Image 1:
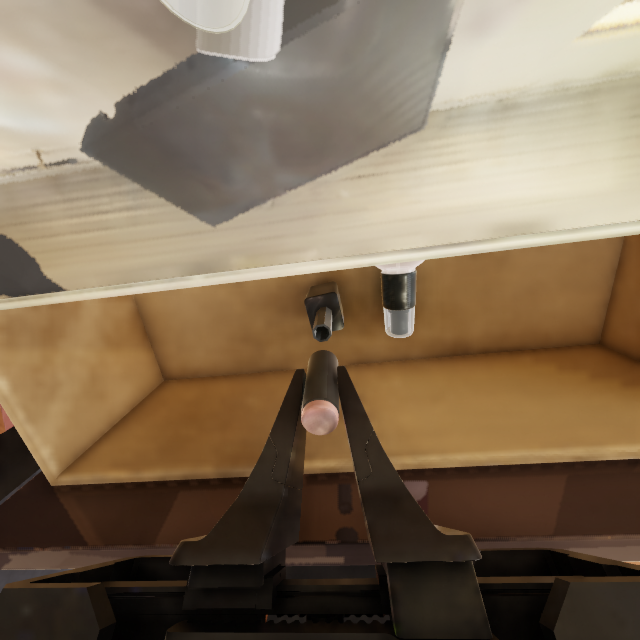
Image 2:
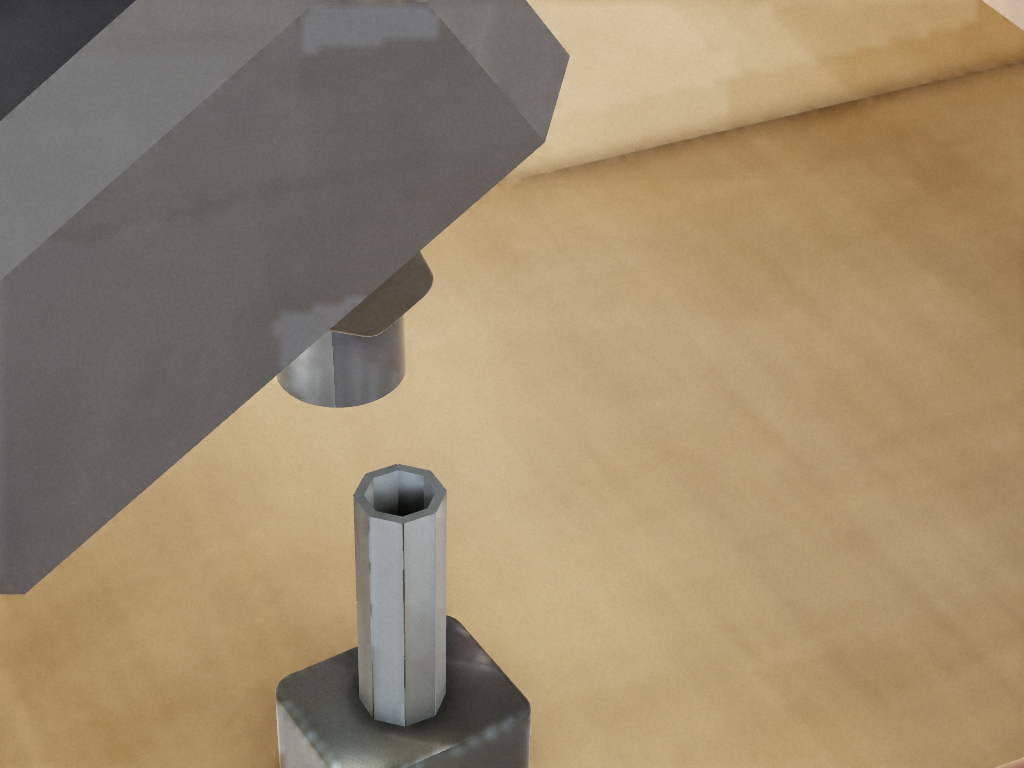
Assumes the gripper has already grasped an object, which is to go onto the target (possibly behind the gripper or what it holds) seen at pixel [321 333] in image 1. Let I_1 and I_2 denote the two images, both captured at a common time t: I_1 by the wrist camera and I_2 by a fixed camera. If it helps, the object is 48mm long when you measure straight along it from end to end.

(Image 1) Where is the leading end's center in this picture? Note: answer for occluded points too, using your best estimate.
(323, 363)
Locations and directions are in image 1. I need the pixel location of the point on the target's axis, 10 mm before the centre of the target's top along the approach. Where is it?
(321, 339)
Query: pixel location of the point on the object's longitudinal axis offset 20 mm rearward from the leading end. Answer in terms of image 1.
(322, 383)
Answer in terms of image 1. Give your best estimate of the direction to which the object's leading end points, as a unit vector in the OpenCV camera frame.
[0.04, -0.35, 0.94]
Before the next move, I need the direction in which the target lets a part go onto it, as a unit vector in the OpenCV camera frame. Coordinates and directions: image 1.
[0.06, -0.33, 0.94]
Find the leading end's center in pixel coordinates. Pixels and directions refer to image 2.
(340, 366)
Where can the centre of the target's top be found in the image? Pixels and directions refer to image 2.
(399, 493)
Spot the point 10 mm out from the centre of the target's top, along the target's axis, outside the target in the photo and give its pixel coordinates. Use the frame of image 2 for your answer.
(399, 436)
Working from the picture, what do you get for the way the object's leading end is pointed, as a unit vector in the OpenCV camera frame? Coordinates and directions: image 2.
[-0.01, 0.79, 0.62]
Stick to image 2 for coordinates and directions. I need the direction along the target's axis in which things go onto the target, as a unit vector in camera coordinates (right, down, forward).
[-0.02, 0.80, 0.60]
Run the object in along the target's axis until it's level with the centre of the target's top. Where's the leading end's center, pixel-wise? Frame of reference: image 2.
(345, 513)
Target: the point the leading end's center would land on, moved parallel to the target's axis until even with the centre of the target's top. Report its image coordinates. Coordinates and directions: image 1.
(324, 344)
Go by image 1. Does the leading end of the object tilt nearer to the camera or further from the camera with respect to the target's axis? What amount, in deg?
1° nearer
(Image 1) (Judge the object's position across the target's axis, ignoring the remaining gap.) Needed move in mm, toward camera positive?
8.1 mm
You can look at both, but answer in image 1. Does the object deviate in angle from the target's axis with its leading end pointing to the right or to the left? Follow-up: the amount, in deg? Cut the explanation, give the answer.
1° left
